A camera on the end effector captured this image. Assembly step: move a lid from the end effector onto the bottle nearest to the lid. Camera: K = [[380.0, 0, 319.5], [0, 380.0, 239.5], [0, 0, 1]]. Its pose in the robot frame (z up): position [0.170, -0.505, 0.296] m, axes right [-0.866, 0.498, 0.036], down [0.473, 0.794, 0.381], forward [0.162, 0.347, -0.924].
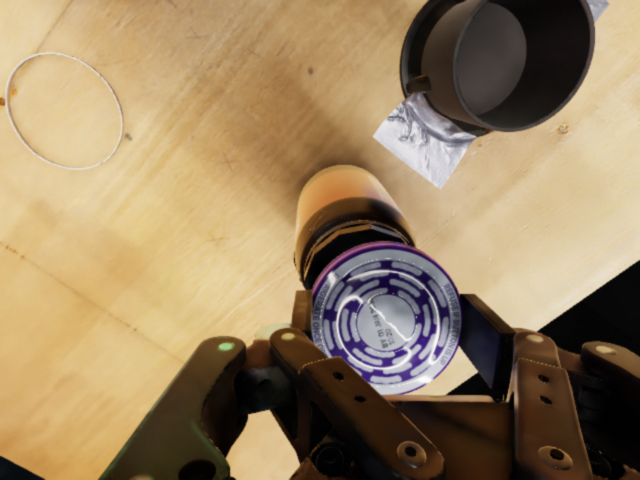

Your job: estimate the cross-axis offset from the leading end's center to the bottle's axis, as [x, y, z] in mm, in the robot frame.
[3.1, -3.3, 0.0]
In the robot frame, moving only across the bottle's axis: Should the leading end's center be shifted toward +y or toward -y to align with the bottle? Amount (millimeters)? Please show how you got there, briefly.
Move to the right ≈ -3.8 mm, along [-0.98, 0.21, 0.00]
Move further from the camera ≈ -2.6 mm, along [0.21, 0.98, 0.00]
y: -3.8 × 0.21 + -2.6 × 0.98 = -3.3 mm
Answer: -y, 3.3 mm
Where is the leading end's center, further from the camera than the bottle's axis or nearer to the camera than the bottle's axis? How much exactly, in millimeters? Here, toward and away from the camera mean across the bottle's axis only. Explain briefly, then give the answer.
Leading end at (382, 316), bottle at (364, 284)
Gap along the axis ≈ 26.4 mm
Pushed straight on, it lands at (372, 286)
Its miss has a component of 4.5 px further from the camera
Scale that way ≈ 1.74 px/mm
Offset = 4.5 / 1.74 = 2.6 mm
Answer: Further, 2.6 mm
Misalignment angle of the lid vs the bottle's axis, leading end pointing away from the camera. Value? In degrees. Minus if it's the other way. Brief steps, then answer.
If it were straight, the lid would be seen about 36° from end-on
It's seen about 21° from end-on
Its tail end leans 36 - 21 = 15° nearer to the camera, so its leading end points further from the camera
Answer: 15
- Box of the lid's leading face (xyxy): [306, 241, 458, 388]
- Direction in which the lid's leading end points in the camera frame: [-0.02, -0.12, 0.99]
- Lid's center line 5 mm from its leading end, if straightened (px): (384, 323)
